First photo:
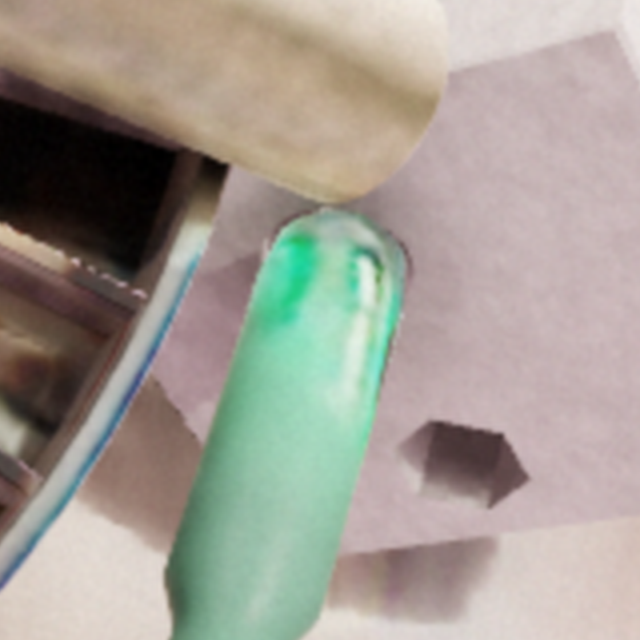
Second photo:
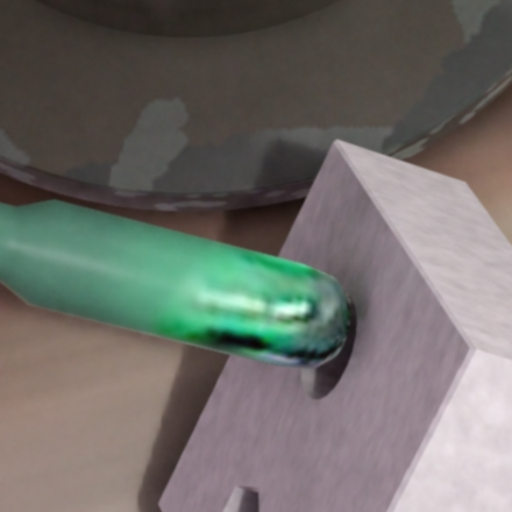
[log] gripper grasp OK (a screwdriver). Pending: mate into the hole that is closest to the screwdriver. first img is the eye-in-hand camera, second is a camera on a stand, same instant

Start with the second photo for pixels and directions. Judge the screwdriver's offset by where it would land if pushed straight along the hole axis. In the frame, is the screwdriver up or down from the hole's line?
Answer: It's up from the line in the frame.
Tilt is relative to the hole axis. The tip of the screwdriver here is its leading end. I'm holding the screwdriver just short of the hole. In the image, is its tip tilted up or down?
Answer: Up
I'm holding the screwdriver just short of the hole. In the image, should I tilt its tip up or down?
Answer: Down
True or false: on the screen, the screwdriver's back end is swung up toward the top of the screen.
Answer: False
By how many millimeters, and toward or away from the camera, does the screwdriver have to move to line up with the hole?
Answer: 5.3 mm away from the camera.
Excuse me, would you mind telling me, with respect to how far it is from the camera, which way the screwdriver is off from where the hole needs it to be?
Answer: Too near the camera
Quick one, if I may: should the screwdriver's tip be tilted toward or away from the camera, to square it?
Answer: Away
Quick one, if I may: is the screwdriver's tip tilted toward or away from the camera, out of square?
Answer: Toward
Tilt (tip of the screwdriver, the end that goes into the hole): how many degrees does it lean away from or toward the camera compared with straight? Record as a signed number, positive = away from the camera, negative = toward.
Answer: -4°
